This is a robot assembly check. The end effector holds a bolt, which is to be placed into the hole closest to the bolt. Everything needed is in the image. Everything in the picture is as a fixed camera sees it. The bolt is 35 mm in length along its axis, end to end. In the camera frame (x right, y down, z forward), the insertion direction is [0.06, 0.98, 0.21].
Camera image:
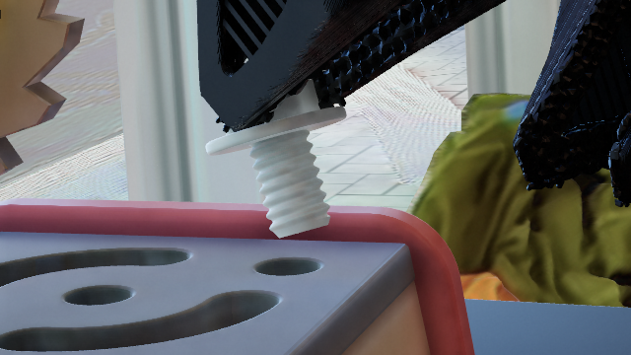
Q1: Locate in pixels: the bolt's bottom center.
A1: (303, 231)
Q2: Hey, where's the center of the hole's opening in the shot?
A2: (288, 266)
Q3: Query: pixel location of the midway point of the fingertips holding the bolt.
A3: (259, 105)
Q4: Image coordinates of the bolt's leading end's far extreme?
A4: (305, 231)
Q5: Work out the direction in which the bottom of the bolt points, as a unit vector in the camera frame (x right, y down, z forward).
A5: [0.26, 0.96, -0.03]
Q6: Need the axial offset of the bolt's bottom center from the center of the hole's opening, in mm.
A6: 9.5
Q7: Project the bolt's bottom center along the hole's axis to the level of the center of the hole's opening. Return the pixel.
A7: (306, 270)
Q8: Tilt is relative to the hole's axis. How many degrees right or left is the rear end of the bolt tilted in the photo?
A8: 12° left.
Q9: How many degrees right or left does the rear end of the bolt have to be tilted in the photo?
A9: 12° right.
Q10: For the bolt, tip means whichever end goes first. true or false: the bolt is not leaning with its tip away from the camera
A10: true
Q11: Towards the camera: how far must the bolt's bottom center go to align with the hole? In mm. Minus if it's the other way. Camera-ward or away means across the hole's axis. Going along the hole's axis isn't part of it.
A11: -4.5
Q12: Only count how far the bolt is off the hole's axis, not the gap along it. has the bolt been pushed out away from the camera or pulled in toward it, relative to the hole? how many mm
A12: pulled in toward the camera, 4.5 mm
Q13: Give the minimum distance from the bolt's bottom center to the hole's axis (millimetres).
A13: 6.1
